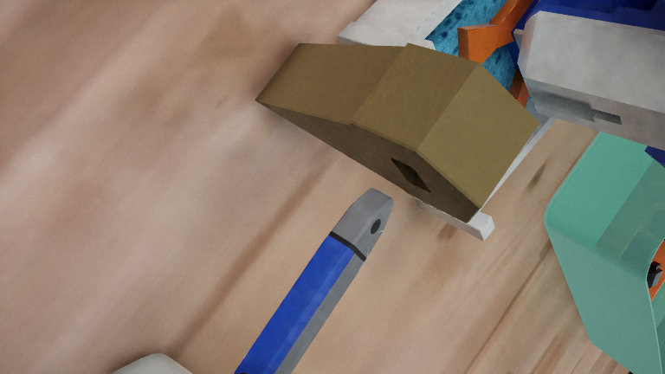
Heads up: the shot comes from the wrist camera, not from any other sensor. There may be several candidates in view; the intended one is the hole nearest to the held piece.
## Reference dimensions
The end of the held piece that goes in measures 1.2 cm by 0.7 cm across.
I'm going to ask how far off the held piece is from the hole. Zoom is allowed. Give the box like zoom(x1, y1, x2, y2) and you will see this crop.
zoom(200, 84, 490, 374)
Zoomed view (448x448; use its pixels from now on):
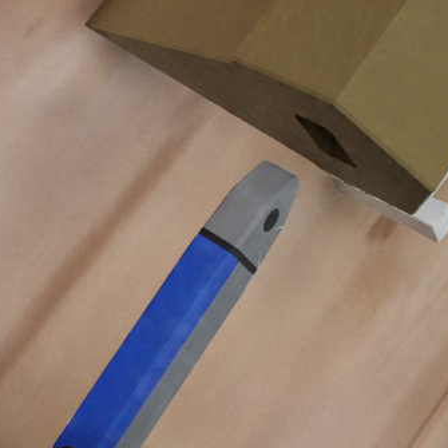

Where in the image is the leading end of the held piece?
[283, 169]

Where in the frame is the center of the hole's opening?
[325, 141]

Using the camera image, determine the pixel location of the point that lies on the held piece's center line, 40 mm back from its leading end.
[136, 388]

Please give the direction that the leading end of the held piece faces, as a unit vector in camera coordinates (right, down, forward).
[0.56, -0.81, 0.16]

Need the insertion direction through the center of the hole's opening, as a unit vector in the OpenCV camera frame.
[0.59, -0.80, 0.13]

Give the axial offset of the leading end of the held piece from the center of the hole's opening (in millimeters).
7.1 mm

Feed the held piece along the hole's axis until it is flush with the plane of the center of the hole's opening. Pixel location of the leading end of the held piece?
[309, 133]

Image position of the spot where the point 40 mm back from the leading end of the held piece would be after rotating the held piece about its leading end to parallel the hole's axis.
[129, 383]

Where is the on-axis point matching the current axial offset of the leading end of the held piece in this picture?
[299, 177]

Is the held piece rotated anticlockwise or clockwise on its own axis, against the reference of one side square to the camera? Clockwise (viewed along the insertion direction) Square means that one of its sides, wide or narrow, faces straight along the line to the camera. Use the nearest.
Anticlockwise

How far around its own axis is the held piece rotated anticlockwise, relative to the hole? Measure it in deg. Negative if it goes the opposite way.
-12

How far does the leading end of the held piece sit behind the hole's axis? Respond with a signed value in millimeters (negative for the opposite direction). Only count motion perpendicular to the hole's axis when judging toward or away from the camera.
2.2

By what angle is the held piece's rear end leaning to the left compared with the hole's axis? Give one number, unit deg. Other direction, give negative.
-2

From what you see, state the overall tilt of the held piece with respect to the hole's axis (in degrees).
2°
